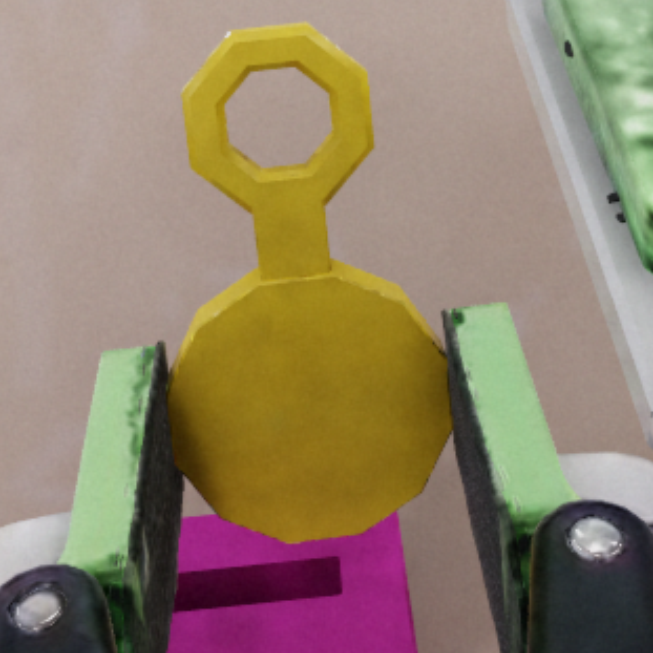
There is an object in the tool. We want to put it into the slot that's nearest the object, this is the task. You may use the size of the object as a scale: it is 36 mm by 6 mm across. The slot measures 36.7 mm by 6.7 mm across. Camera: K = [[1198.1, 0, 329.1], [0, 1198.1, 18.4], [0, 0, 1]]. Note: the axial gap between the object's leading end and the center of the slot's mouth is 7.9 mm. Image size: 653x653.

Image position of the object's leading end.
(323, 527)

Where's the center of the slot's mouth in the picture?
(204, 589)

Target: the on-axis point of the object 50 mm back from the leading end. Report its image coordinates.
(283, 164)

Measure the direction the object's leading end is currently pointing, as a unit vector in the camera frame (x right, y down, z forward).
[0.10, 0.98, 0.17]

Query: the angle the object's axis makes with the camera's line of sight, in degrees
57°

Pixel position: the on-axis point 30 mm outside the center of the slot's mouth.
(176, 404)

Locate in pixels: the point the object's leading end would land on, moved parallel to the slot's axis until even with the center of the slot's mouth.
(328, 573)

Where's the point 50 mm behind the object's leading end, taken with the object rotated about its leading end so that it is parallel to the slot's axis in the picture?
(288, 192)

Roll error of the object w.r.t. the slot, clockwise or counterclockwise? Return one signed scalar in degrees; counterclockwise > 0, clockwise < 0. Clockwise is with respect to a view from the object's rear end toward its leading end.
2

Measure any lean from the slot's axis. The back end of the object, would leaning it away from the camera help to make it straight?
No

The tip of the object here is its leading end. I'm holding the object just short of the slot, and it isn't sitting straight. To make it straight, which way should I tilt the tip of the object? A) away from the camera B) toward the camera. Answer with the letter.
A
